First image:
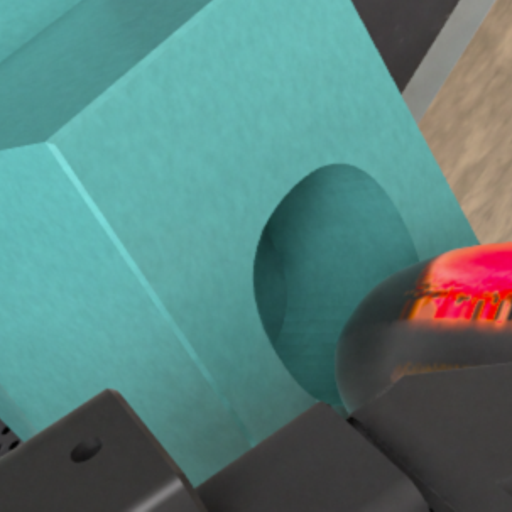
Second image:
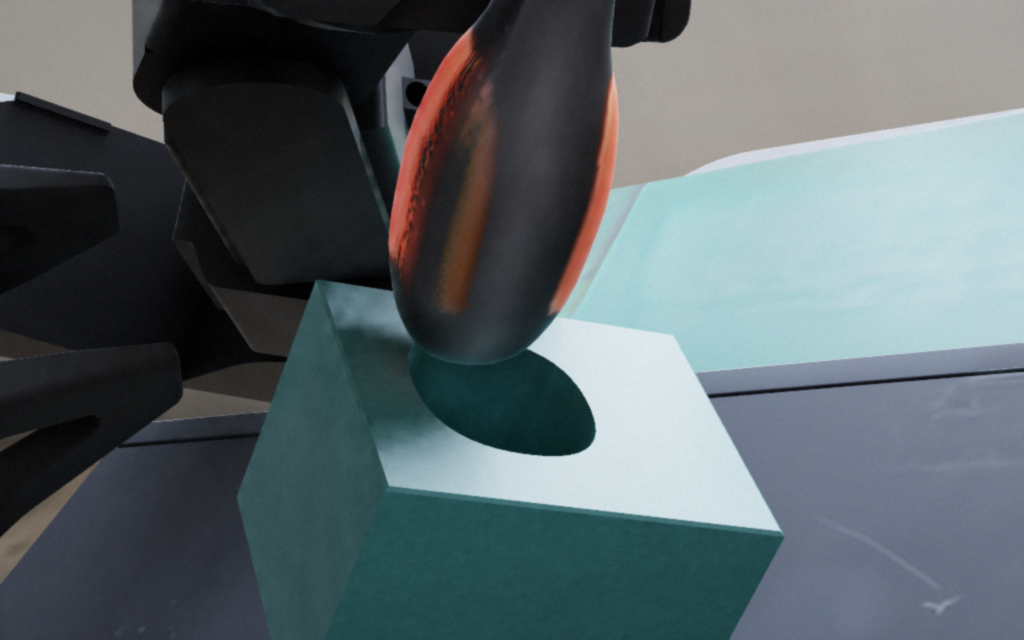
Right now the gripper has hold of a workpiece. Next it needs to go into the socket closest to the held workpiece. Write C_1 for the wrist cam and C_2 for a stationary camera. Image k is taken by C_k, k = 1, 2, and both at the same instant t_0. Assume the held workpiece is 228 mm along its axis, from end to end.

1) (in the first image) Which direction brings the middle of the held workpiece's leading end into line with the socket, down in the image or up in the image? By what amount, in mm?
10.7 mm up
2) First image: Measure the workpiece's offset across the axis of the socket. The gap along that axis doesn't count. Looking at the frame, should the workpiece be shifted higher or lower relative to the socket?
Higher
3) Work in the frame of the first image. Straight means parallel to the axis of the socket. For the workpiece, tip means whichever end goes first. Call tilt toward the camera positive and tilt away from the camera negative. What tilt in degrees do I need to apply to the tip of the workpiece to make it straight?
-7°
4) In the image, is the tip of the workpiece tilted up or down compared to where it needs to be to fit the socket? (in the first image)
up
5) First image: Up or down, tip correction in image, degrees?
Down 4°
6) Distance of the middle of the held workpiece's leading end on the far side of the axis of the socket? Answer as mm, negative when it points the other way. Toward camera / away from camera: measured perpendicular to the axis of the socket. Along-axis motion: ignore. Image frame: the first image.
-0.7
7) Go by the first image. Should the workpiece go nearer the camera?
No
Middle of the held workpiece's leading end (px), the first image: (366, 360)
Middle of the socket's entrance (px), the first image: (343, 283)
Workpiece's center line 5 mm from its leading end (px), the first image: (396, 362)
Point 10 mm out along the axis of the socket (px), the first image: (397, 280)
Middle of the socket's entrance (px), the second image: (502, 393)
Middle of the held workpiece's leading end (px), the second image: (457, 338)
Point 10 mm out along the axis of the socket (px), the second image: (523, 344)
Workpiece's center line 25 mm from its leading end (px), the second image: (492, 214)
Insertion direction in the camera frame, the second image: [-0.34, 0.80, 0.49]
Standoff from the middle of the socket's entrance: 4.6 mm
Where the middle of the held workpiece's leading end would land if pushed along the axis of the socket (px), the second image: (448, 360)
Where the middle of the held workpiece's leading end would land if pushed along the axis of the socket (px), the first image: (342, 360)
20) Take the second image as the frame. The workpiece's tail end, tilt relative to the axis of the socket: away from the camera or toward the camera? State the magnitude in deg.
6 degrees toward
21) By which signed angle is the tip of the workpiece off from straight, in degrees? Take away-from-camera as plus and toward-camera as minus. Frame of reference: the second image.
+6°
